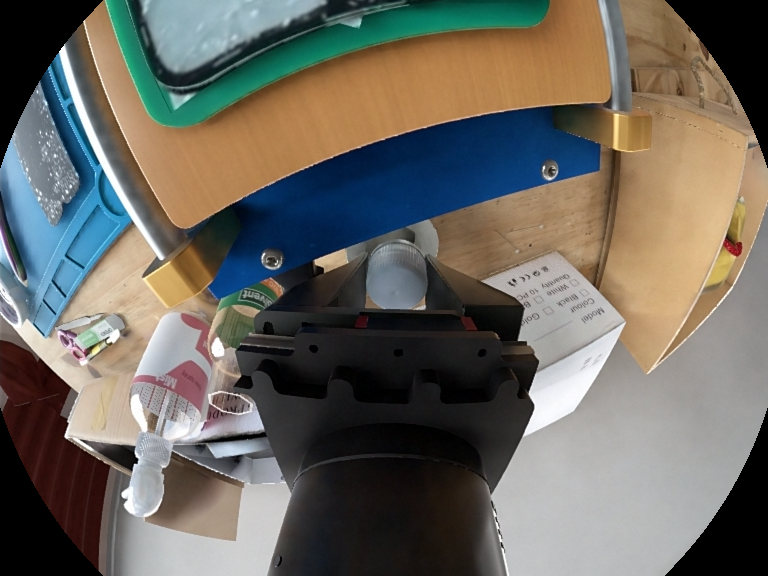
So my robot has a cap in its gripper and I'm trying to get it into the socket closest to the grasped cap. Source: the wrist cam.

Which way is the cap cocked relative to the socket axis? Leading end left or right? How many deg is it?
right, 12 degrees

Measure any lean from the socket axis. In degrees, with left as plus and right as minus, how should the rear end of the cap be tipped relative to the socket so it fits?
-12°

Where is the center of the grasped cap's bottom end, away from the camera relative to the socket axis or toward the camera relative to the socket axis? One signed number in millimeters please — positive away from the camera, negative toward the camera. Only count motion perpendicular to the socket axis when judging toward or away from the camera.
+2.9

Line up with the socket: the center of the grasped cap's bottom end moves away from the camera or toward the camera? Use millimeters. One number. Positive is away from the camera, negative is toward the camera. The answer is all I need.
-2.9

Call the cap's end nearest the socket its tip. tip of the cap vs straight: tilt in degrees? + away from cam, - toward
+5°

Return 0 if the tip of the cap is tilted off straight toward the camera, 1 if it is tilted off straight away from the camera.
1
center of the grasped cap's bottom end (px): (397, 263)
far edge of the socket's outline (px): (401, 273)
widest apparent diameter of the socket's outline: 57 px
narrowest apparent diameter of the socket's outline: 48 px
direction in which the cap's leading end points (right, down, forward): [0.05, -0.61, 0.79]
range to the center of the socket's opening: 16.3 cm
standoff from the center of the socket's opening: 8.6 mm
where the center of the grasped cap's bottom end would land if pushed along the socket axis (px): (394, 256)
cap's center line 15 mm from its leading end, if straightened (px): (403, 279)
